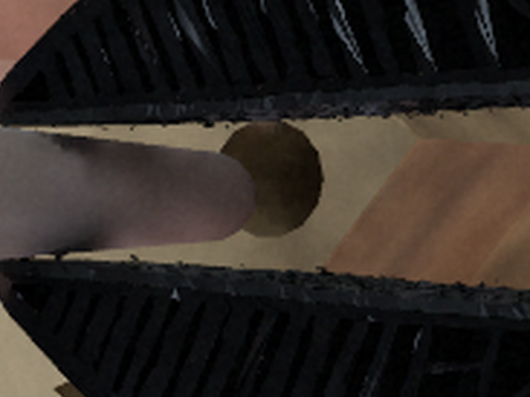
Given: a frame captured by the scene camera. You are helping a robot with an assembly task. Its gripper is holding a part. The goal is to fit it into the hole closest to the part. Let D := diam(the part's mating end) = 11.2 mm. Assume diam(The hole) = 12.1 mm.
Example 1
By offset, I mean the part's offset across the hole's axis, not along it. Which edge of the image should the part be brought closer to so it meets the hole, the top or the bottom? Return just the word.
top
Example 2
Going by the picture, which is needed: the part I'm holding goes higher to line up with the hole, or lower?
higher
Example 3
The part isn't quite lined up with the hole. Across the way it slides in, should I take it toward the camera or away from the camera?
away
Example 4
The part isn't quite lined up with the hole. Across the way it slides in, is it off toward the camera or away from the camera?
toward
